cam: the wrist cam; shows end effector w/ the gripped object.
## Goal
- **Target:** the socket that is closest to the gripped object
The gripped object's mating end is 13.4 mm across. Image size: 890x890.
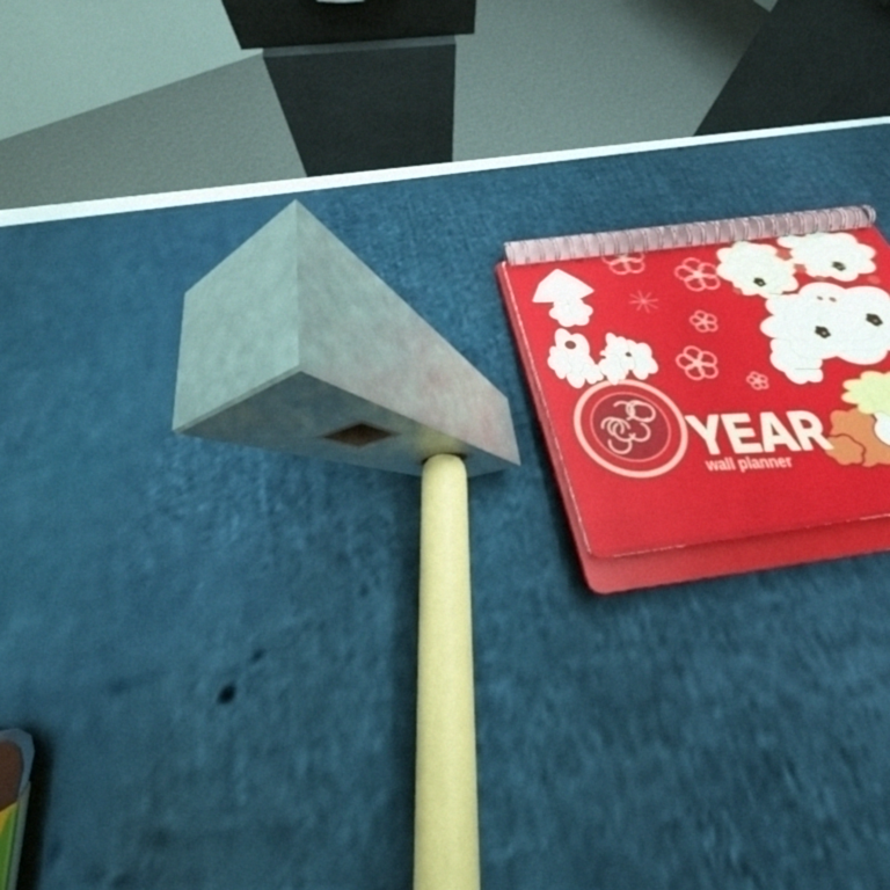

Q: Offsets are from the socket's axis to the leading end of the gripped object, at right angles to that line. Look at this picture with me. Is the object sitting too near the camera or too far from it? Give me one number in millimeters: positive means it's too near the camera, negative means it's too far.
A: +6 mm
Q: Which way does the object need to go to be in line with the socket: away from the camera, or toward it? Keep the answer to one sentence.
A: It needs to go away from the camera.
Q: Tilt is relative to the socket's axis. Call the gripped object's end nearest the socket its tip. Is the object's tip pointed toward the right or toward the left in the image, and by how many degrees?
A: Toward the right, 7°
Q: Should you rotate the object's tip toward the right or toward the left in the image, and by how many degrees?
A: Toward the left, 7°
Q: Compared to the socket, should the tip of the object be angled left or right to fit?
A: Left.
